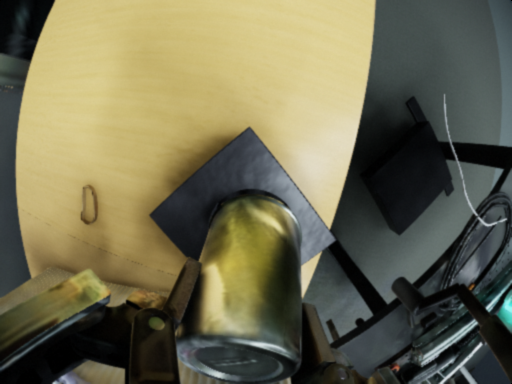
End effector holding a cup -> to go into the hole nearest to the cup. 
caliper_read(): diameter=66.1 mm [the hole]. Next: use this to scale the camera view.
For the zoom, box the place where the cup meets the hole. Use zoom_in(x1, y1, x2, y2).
zoom_in(100, 94, 390, 384)
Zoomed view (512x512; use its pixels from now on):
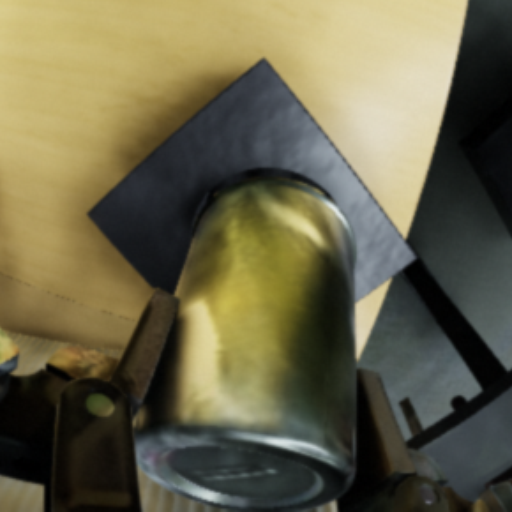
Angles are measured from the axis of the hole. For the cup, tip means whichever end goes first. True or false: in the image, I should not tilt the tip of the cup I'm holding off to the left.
False
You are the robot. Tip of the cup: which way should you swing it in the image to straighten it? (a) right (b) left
b
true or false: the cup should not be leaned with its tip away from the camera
false
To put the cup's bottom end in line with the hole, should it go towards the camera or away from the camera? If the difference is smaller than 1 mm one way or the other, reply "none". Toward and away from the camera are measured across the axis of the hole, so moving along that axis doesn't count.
none
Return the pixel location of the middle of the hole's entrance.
(269,246)
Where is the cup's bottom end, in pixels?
(273,253)
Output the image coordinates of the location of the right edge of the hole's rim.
(349,245)
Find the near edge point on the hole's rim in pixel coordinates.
(270,166)
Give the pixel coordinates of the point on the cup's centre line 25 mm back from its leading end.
(267,294)
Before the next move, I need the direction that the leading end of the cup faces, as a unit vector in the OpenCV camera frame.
[0.07, -0.38, 0.92]
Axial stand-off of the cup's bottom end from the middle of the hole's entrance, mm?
8.0 mm
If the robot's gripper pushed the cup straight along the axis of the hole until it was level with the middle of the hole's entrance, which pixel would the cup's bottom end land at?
(273,245)
